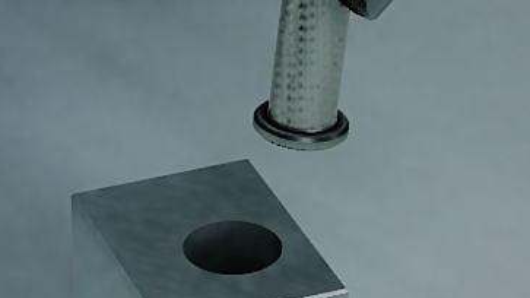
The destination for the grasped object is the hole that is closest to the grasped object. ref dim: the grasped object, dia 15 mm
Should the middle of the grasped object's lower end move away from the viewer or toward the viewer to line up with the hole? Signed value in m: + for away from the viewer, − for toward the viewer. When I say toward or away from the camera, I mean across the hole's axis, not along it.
-0.0020
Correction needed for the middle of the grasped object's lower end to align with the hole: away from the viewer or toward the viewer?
Toward
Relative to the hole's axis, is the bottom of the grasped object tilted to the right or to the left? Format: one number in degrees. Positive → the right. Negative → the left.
-5.7
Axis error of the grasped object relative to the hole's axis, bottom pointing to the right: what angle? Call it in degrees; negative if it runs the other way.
-5.7
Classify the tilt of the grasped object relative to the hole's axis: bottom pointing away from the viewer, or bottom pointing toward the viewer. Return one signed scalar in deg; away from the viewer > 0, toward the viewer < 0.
-3.8
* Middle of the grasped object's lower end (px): [300, 129]
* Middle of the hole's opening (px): [232, 247]
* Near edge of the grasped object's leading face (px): [300, 151]
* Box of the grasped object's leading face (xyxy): [252, 107, 348, 151]
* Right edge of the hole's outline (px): [282, 247]
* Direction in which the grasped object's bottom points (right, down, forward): [-0.10, 0.86, 0.50]
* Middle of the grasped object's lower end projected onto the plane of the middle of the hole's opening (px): [298, 241]
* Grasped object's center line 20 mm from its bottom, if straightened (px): [302, 16]
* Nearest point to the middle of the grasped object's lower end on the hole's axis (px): [233, 135]
